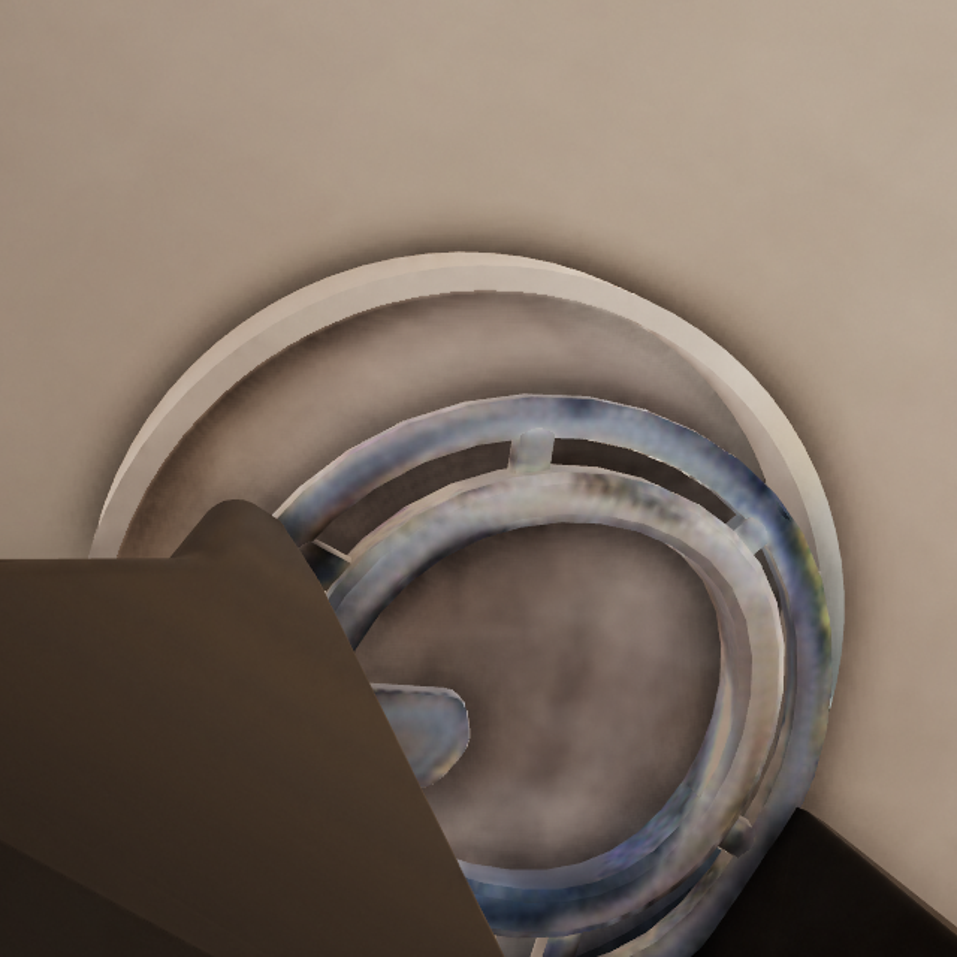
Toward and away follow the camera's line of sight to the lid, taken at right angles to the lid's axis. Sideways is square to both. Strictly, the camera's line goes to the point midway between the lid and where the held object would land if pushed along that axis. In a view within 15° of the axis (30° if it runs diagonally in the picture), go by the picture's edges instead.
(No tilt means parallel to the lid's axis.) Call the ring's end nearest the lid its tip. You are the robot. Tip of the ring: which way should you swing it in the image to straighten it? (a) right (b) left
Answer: a

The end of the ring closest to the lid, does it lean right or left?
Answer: It leans left.

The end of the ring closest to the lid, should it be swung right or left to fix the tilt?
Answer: It should be swung right.

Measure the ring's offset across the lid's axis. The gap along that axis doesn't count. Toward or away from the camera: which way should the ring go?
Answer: Toward the camera

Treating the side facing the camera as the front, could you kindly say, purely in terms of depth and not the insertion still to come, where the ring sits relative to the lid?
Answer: Behind it

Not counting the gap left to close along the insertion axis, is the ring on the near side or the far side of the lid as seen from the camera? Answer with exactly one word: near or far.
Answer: far

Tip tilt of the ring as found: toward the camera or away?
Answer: As found, the tip is tilted 3.7° away from the camera.
